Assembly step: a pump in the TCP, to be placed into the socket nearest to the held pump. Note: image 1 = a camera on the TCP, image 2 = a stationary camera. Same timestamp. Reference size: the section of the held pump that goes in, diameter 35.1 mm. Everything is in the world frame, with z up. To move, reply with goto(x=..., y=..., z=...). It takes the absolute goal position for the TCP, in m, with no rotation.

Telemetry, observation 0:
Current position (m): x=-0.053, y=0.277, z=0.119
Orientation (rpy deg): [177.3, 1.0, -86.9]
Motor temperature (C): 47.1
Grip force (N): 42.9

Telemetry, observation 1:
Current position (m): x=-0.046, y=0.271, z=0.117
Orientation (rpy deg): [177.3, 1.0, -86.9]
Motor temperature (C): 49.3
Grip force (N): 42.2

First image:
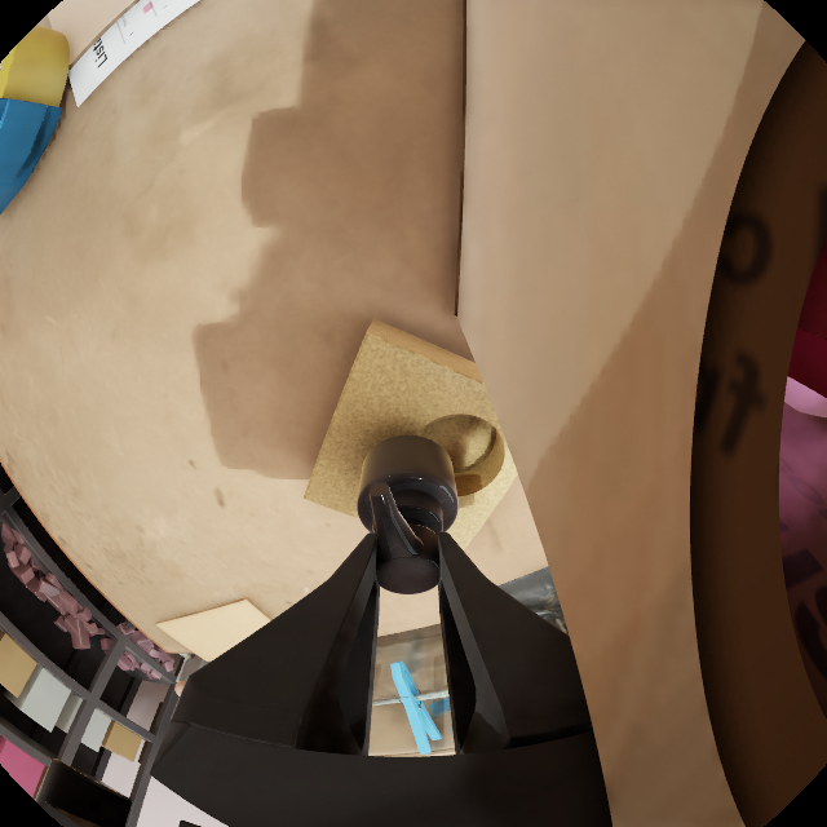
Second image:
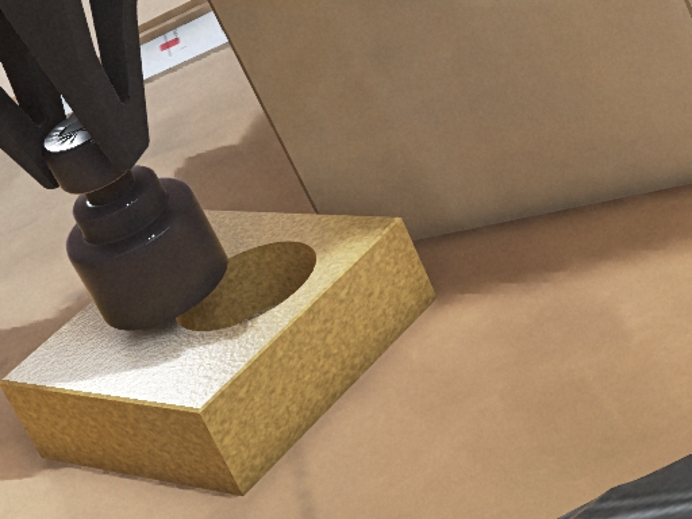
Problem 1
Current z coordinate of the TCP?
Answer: 0.117 m
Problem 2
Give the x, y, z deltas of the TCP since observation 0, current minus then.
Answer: x=0.007, y=-0.006, z=-0.002
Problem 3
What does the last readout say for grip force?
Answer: 42.2 N
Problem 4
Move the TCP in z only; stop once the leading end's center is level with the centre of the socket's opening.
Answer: goto(x=-0.046, y=0.271, z=0.111)
